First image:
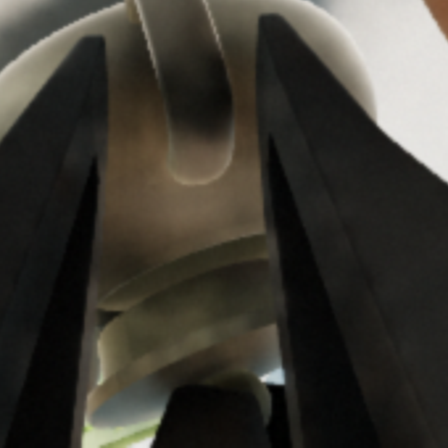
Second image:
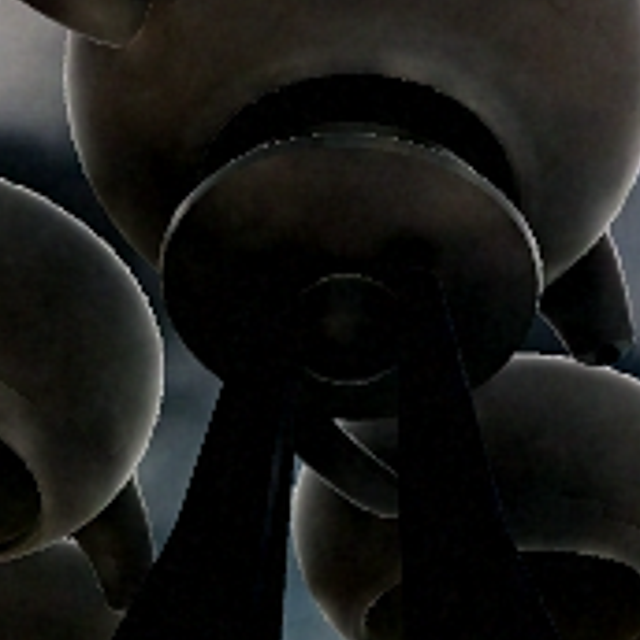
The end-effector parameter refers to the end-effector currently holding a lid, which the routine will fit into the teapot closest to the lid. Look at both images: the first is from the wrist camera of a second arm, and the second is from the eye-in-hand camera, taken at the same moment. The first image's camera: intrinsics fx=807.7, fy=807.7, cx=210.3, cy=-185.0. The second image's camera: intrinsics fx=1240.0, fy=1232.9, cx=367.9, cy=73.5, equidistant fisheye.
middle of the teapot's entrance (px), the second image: (354, 206)
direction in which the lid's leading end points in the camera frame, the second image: [0.03, -0.55, 0.84]
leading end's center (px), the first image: (198, 304)
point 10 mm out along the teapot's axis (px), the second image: (351, 261)
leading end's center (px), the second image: (352, 238)
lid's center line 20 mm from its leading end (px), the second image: (346, 356)
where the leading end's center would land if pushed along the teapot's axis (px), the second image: (353, 222)
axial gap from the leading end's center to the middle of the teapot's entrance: 3 mm

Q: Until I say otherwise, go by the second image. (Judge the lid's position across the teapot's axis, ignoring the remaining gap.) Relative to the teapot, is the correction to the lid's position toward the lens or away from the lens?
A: Toward the lens
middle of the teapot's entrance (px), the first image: (206, 279)
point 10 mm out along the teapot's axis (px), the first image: (223, 342)
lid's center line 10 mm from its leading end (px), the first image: (217, 369)
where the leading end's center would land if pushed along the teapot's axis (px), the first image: (194, 285)
